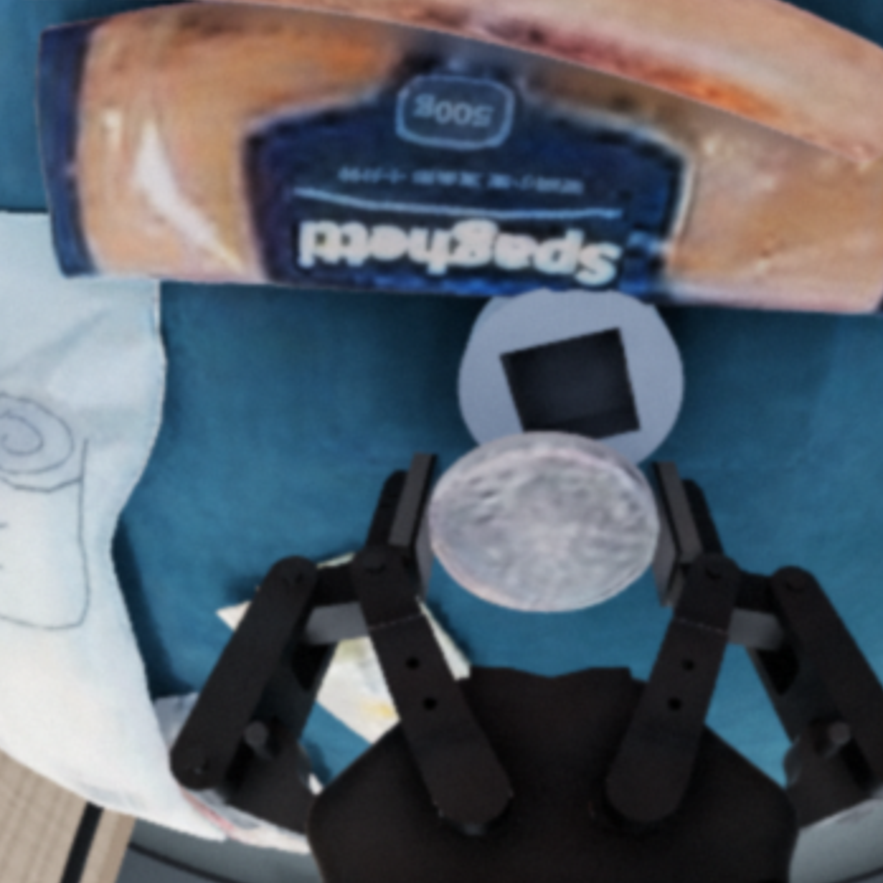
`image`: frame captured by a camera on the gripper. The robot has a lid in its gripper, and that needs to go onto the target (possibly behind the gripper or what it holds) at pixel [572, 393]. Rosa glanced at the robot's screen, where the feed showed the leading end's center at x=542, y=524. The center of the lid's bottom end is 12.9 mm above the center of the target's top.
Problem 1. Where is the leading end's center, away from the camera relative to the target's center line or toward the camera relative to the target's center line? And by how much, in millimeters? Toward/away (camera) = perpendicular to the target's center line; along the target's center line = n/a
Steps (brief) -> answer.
Leading end at x=542, y=524, target at x=572, y=393
Gap along the axis ≈ 12.9 mm
Pushed straight on, it lands at x=542, y=494
Its miss has a component of 99.0 px away from the camera
Scale that way ≈ 3.04 px/mm
Offset = 99.0 / 3.04 = 32.6 mm
So: 32.6 mm away

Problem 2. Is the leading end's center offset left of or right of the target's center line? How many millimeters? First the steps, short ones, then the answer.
Leading end at x=542, y=524, target at x=572, y=393
Gap along the axis ≈ 12.9 mm
Pushed straight on, it lands at x=542, y=494
Its miss has a component of 37.1 px left
Scale that way ≈ 3.67 px/mm
Offset = 37.1 / 3.67 = 10.1 mm
So: 10.1 mm left

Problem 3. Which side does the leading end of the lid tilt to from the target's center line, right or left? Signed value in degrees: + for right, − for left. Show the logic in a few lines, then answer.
Leading end at x=542, y=524
10 mm back along its center line: x=543, y=550
If it were straight, that would be at x=543, y=549
The difference has a component of 0.6 px left
At about 3.92 px/mm, that's 0.6 / 3.92 = 0.2 mm
Its tail end leans asin(0.2 / 10) = 1° that way, so its leading end points right
So: 1
